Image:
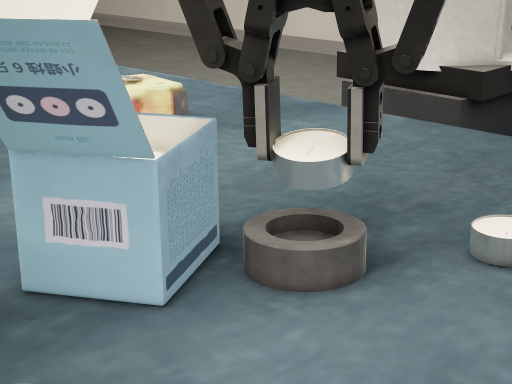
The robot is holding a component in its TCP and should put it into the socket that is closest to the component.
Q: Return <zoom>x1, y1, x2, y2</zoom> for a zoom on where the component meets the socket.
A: <zoom>220, 110, 420, 310</zoom>
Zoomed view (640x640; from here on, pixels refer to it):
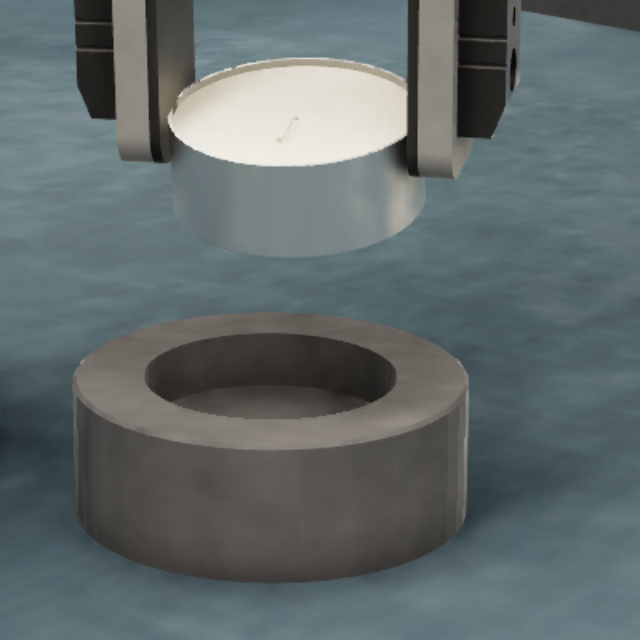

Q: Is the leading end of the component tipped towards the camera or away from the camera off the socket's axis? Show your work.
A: Leading end at (299, 200)
10 mm back along its center line: (296, 140)
If it were straight, that would be at (299, 136)
The difference has a component of 3.1 px towards the camera
At about 1.8 px/mm, that's 3.1 / 1.8 = 1.7 mm
Its upper end leans asin(1.7 / 10) = 10° that way, so its leading end points away from the camera
Final answer: Away

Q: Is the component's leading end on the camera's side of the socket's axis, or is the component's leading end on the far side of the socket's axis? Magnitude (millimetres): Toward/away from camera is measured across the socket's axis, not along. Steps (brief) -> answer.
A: Leading end at (299, 200), socket at (270, 374)
Gap along the axis ≈ 31.7 mm
Pushed straight in, it lands at (298, 398)
Its miss has a component of 23.6 px towards the camera
Scale that way ≈ 2.22 px/mm
Offset = 23.6 / 2.22 = 10.6 mm
Final answer: Camera's side, 10.6 mm

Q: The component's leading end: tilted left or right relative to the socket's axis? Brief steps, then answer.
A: Leading end at (299, 200)
10 mm back along its center line: (296, 140)
If it were straight, that would be at (299, 136)
The difference has a component of 2.8 px left
At about 6.71 px/mm, that's 2.8 / 6.71 = 0.4 mm
Its upper end leans asin(0.4 / 10) = 2° that way, so its leading end points right
Final answer: Right
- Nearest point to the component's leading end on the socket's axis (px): (270, 180)
